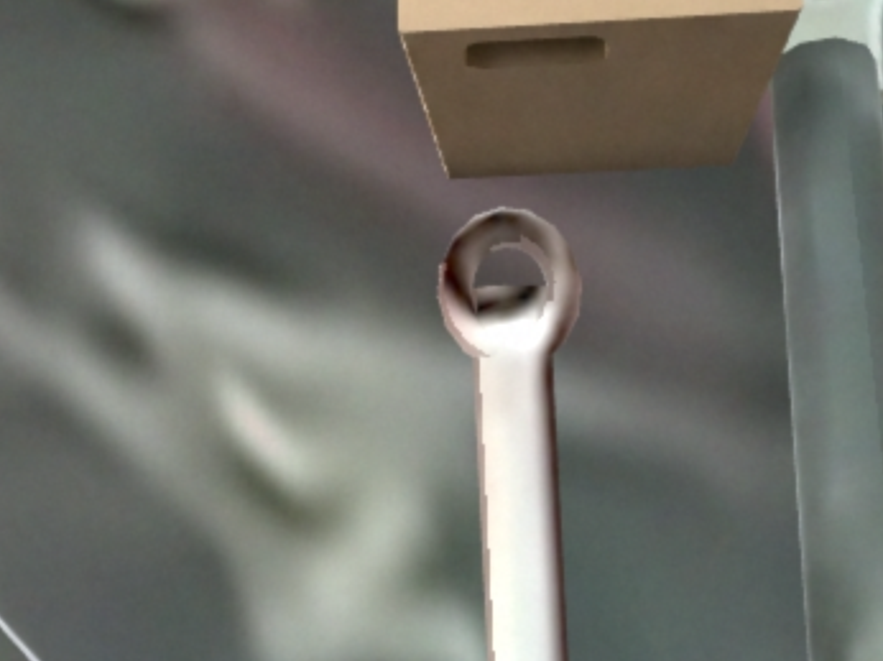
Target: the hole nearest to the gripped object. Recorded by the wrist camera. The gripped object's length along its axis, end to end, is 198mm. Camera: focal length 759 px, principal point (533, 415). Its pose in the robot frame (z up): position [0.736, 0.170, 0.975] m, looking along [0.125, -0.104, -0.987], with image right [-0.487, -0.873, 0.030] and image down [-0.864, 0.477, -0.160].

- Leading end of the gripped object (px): (503, 207)
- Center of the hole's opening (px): (535, 52)
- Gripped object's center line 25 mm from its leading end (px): (510, 343)
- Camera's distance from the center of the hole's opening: 15.7 cm
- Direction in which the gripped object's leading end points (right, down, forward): [-0.05, -1.00, 0.01]
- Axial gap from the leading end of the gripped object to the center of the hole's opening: 29.2 mm
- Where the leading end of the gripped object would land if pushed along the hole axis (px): (500, 60)

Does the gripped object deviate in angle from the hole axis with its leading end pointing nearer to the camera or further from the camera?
Nearer

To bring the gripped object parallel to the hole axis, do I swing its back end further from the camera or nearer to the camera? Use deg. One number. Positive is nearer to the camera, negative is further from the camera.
9

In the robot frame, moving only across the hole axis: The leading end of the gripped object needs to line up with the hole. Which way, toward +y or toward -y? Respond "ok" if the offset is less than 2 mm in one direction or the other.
-y

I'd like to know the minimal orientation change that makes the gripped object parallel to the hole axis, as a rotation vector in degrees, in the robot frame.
[4, 8, -1]

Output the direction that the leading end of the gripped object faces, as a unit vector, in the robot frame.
[0.89, -0.44, 0.15]

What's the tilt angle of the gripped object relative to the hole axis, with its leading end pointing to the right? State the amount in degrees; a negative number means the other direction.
-1

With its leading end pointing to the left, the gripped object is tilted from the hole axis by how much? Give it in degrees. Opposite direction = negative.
1

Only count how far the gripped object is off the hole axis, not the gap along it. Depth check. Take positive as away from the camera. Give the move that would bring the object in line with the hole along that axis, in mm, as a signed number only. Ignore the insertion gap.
-2.1
